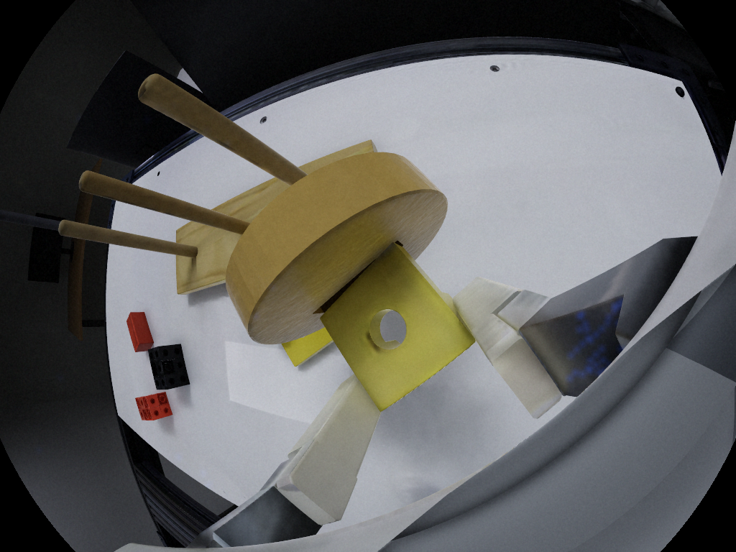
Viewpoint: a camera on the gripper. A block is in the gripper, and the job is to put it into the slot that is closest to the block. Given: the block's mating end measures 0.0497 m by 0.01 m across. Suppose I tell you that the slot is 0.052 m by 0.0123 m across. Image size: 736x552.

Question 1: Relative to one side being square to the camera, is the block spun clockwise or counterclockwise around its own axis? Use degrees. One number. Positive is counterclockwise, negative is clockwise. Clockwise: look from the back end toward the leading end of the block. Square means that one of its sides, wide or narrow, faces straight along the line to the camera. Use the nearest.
23
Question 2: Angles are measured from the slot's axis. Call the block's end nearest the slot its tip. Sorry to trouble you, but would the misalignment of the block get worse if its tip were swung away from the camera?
Yes
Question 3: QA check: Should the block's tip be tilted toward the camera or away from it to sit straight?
The tip should be tilted 10° toward the camera.
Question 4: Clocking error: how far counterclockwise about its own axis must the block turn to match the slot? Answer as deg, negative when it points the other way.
-7
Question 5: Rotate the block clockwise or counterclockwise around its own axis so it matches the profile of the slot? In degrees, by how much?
clockwise, 7°
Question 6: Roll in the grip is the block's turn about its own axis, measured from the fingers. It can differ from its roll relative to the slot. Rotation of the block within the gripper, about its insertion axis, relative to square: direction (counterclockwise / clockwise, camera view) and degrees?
counterclockwise, 8°
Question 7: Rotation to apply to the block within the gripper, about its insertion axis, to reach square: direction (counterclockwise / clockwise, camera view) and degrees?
clockwise, 8°
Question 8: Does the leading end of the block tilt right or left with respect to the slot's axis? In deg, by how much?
0°
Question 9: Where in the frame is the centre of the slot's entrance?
(357, 279)
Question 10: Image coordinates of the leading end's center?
(359, 283)
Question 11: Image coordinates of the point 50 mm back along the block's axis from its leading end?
(427, 376)
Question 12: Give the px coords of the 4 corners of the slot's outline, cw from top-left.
(311, 314), (397, 240), (403, 245), (324, 312)
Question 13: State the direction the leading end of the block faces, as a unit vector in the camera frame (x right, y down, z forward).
[-0.55, -0.72, 0.42]
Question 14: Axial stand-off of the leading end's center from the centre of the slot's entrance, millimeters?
2.8 mm
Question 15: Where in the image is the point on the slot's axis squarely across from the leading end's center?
(360, 284)
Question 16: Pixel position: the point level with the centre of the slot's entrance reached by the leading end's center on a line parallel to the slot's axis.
(355, 278)
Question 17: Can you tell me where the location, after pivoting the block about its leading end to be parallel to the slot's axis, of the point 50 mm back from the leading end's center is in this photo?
(427, 375)
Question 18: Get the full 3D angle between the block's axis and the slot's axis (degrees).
10°
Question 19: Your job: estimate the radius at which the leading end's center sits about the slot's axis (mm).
2.9 mm
